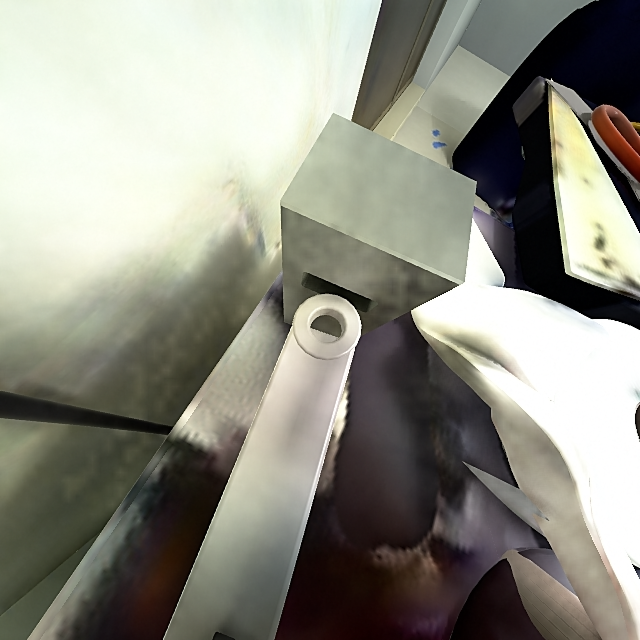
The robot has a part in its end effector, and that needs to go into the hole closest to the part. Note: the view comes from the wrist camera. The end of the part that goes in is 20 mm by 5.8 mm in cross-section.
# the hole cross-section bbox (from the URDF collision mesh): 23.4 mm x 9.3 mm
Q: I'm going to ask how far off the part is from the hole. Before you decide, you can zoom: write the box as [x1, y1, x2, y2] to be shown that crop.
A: [120, 190, 510, 580]
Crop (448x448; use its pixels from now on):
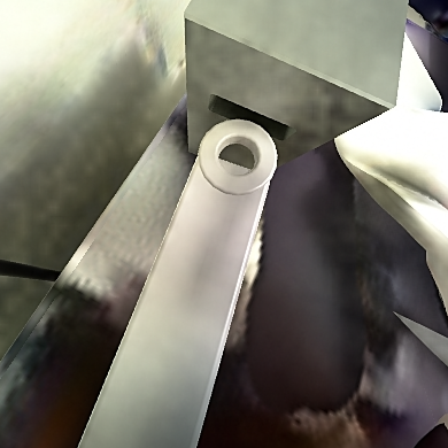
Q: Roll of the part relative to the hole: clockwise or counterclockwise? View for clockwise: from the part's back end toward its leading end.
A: Counterclockwise
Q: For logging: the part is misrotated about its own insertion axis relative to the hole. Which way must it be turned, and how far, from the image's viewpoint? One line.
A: clockwise 8 degrees
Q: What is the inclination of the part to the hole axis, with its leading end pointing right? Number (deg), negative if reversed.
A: -1
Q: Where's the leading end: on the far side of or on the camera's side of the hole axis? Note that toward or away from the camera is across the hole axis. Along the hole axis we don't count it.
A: Far side
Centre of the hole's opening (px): [250, 119]
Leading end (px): [248, 124]
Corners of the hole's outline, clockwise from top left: [210, 92], [298, 130], [283, 141], [207, 109]
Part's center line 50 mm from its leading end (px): [174, 337]
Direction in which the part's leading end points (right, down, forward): [0.33, -0.89, 0.32]
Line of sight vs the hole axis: 62°
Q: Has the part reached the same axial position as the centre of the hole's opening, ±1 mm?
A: Yes
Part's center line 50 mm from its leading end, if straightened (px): [170, 336]
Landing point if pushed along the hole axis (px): [249, 123]
